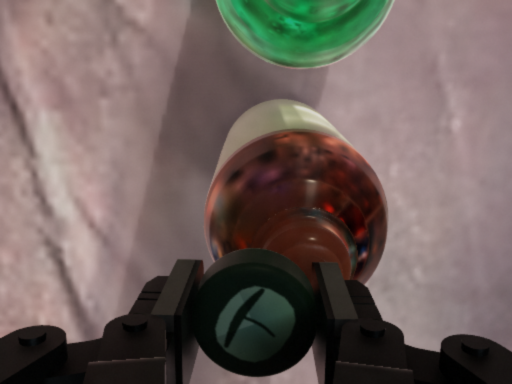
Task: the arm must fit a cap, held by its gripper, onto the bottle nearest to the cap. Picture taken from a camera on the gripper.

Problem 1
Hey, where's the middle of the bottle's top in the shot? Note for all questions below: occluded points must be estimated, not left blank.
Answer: (307, 278)

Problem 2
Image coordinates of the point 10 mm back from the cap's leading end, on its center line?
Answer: (256, 315)

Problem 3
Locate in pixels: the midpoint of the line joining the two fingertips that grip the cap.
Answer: (256, 303)

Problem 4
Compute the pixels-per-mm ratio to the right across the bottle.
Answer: 3.6

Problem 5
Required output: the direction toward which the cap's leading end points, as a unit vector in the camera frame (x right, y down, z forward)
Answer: [0.01, -0.20, 0.98]

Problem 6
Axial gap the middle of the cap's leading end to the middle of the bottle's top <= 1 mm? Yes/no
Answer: no

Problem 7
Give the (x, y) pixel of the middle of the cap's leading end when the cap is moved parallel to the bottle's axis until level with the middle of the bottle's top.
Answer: (256, 288)

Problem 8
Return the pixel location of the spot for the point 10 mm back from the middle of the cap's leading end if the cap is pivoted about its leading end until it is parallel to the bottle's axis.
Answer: (256, 317)

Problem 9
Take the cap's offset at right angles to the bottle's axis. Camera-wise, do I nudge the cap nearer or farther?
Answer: nearer

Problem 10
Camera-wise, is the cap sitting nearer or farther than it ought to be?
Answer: farther

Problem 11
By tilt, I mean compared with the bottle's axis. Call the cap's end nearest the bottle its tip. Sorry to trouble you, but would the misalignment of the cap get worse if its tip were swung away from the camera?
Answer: Yes

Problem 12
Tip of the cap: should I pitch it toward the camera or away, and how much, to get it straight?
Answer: Toward, 4°
